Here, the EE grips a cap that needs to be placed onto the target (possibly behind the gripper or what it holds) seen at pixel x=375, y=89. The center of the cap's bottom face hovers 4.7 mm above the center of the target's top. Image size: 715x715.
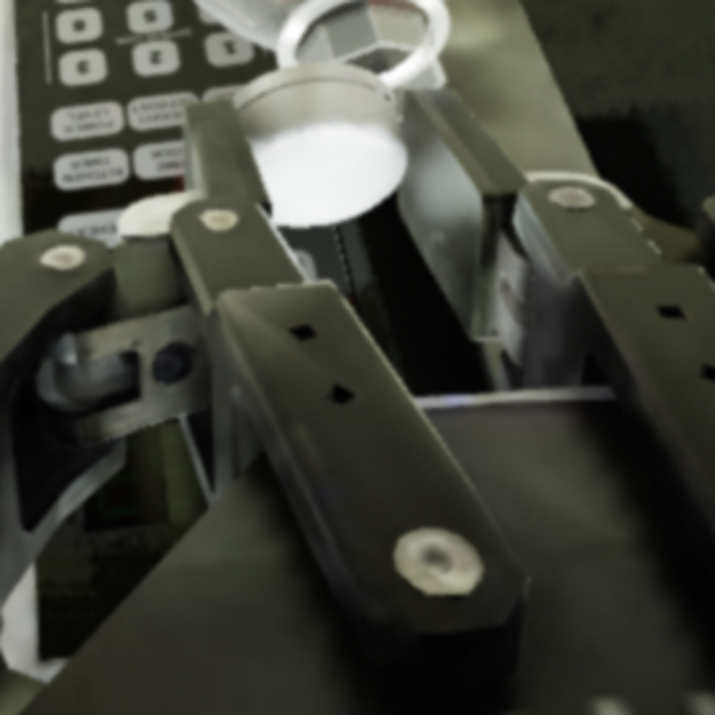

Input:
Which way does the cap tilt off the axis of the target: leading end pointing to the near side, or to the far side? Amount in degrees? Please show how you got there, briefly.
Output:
If it were straight, the cap would be seen about 53° from end-on
It's seen about 53° from end-on
Its rear end leans 53 - 53 = 0°
Answer: 0°
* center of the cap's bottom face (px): (306, 119)
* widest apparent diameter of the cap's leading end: 179 px
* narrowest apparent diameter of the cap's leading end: 109 px
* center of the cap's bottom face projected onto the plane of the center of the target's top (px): (300, 96)
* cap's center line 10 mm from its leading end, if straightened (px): (319, 170)
